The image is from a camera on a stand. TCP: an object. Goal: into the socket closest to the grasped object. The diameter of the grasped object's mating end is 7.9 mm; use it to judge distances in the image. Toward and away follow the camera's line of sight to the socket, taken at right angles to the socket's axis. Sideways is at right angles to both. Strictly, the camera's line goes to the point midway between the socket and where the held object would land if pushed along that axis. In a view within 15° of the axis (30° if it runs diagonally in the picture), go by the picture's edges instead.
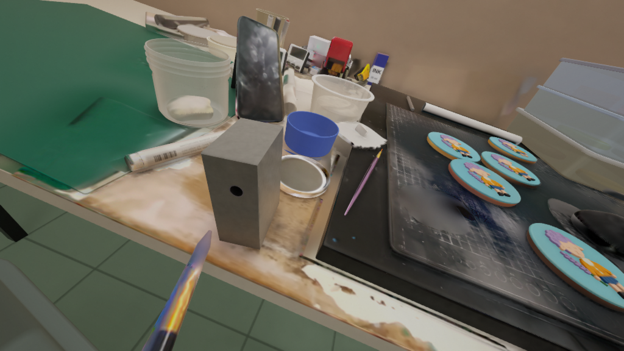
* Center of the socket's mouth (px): (236, 191)
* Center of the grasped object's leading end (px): (210, 231)
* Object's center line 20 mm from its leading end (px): (196, 262)
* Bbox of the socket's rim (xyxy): [230, 186, 242, 196]
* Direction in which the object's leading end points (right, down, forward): [-0.06, -0.55, 0.83]
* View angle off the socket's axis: 49 deg
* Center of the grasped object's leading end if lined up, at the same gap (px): (213, 224)
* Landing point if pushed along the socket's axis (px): (232, 198)
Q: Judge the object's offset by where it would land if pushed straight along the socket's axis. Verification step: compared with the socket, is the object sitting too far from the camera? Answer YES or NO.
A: YES
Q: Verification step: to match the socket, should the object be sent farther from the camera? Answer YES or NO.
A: NO
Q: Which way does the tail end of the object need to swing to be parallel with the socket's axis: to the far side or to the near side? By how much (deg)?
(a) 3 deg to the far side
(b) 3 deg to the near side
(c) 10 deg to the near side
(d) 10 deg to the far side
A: d
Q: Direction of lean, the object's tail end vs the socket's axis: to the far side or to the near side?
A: Near side
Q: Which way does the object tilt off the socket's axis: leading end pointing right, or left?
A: Left
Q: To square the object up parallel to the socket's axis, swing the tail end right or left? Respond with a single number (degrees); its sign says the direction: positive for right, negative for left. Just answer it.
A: -9
